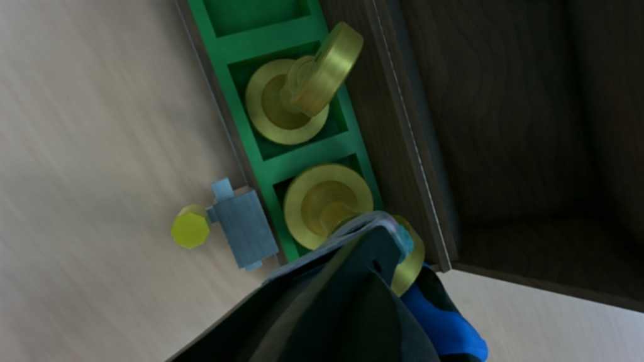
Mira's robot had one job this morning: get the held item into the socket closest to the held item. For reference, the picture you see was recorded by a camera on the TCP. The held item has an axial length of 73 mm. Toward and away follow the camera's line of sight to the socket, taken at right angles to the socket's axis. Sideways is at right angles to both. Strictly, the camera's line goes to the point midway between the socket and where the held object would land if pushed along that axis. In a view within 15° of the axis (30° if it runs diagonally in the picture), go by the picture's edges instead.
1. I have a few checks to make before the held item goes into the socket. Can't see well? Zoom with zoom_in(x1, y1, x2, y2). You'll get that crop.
zoom_in(190, 10, 500, 320)
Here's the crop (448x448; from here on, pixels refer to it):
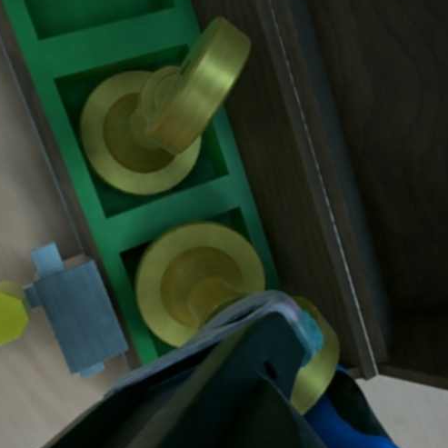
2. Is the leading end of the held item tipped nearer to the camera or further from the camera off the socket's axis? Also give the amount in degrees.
3.8° further
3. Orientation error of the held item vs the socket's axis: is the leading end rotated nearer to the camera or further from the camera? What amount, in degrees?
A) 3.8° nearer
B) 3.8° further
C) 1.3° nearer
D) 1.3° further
B
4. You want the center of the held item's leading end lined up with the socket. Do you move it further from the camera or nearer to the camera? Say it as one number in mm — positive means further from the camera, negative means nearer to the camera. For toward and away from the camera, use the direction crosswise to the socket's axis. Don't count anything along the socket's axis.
4
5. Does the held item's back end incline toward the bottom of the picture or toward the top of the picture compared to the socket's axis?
Down
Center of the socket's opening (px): x=203, y=289
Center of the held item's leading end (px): x=198, y=283
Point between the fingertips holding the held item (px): x=272, y=336
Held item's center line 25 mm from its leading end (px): x=218, y=307
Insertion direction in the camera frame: [-0.31, -0.06, 0.95]
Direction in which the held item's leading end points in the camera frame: [-0.18, -0.17, 0.97]
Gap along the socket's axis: 6 mm
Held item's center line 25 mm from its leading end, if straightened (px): x=229, y=296
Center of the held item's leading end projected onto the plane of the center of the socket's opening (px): x=192, y=281
